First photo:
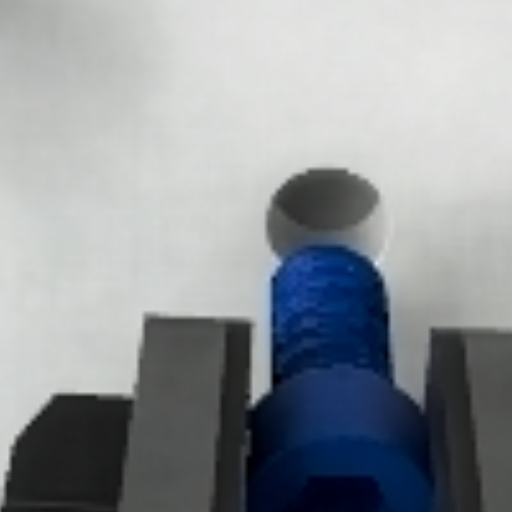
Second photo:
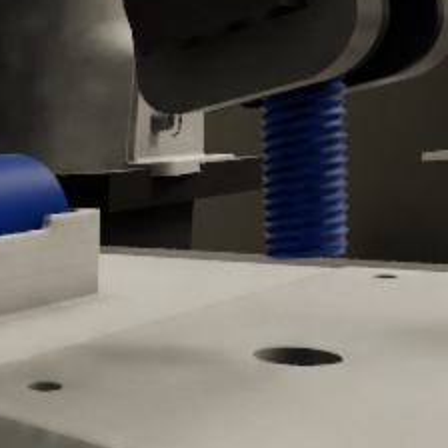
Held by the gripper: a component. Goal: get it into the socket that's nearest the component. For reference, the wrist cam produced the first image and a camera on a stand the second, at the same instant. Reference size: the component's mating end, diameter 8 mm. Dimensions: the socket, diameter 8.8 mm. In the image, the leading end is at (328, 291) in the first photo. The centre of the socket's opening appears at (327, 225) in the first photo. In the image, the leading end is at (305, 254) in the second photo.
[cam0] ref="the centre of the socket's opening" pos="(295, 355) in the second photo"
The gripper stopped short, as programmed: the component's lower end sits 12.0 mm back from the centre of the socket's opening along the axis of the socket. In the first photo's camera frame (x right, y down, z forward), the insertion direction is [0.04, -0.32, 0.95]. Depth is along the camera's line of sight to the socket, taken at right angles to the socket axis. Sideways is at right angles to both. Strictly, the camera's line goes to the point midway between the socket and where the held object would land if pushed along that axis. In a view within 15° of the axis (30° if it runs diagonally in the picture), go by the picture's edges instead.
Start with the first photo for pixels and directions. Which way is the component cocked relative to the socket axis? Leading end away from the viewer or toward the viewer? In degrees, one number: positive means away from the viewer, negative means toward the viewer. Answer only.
-5
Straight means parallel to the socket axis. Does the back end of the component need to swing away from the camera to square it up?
No
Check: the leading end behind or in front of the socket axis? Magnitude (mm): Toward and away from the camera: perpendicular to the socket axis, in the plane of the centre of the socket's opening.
0.0 mm
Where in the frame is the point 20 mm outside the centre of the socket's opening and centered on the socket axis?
(329, 341)
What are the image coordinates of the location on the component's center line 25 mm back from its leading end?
(336, 494)
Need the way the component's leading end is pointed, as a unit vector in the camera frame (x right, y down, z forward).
[0.02, -0.41, 0.91]
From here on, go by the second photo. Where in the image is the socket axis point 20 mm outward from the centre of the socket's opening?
(311, 183)
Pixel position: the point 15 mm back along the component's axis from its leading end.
(302, 120)
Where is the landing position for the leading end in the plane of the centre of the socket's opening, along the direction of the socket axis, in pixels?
(296, 355)
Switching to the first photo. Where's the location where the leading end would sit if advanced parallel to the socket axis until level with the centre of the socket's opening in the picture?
(327, 225)
